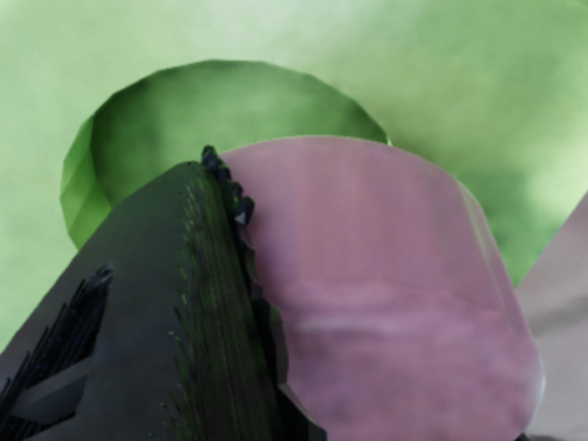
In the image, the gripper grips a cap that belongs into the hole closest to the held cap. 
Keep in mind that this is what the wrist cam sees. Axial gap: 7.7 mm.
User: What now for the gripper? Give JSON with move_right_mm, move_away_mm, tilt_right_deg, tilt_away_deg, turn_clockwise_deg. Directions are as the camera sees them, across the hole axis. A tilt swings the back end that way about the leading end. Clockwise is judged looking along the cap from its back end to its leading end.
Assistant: {"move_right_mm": -11.2, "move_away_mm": -2.0, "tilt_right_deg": 1, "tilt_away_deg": -10, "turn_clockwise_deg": 0}
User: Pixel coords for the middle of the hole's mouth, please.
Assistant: (238, 217)
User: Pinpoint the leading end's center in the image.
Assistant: (310, 259)
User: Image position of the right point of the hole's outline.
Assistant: (405, 216)
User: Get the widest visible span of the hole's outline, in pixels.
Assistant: 348
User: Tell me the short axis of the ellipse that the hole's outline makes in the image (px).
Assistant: 271
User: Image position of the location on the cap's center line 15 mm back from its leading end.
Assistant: (314, 353)
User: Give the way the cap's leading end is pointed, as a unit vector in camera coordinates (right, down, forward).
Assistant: [-0.05, -0.66, 0.75]
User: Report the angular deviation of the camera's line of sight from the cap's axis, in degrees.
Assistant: 54
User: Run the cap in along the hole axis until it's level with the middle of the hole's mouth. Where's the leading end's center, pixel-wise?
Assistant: (307, 226)
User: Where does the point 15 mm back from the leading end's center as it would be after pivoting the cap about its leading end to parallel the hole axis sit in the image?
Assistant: (316, 342)
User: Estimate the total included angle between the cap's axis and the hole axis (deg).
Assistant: 10
